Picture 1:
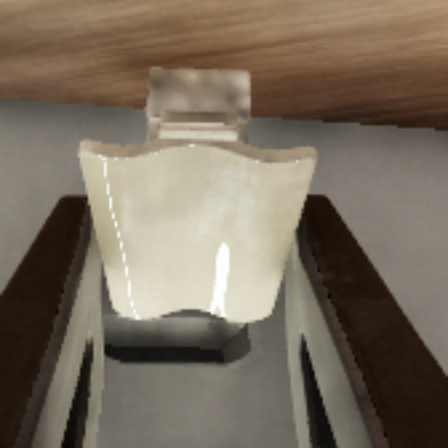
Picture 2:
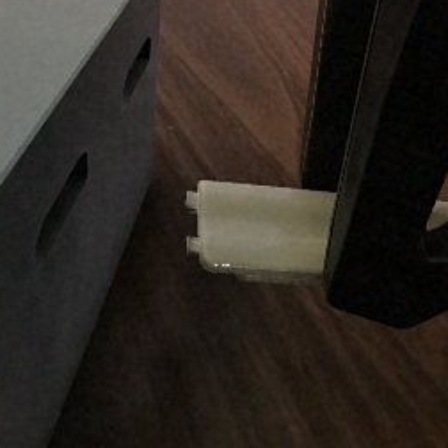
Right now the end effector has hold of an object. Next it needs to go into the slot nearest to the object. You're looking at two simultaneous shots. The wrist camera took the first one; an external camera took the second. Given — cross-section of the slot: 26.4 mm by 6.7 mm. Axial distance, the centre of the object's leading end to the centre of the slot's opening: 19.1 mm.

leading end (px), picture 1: (191, 310)
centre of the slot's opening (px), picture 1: (173, 339)
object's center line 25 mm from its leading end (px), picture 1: (194, 252)
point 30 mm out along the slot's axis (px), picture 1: (207, 289)
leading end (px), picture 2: (186, 222)
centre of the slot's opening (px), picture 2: (64, 203)
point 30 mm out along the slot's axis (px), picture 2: (255, 234)
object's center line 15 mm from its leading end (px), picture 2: (281, 230)
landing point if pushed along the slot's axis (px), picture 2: (64, 202)
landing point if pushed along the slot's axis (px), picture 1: (172, 339)
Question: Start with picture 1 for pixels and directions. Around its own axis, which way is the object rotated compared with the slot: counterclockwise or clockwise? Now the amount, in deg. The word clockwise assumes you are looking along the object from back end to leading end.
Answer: 2.3° clockwise
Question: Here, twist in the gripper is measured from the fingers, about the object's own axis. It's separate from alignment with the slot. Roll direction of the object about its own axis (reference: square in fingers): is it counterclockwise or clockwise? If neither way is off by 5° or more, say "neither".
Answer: neither
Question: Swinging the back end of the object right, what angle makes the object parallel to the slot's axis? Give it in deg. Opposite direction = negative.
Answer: 9.4
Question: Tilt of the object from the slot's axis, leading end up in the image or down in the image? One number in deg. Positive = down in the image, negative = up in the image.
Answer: 1.1
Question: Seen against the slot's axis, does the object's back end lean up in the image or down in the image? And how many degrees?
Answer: 1.1° up
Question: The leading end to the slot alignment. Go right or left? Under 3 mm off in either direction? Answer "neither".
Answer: neither
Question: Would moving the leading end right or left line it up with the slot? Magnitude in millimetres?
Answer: 0.2 mm right
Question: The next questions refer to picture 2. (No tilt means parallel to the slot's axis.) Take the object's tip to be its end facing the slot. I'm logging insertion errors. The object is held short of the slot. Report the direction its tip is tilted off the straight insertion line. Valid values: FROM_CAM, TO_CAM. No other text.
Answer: TO_CAM
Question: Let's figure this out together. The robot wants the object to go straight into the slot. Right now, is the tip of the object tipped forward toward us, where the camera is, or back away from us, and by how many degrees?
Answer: Forward toward us, 8.4 degrees.
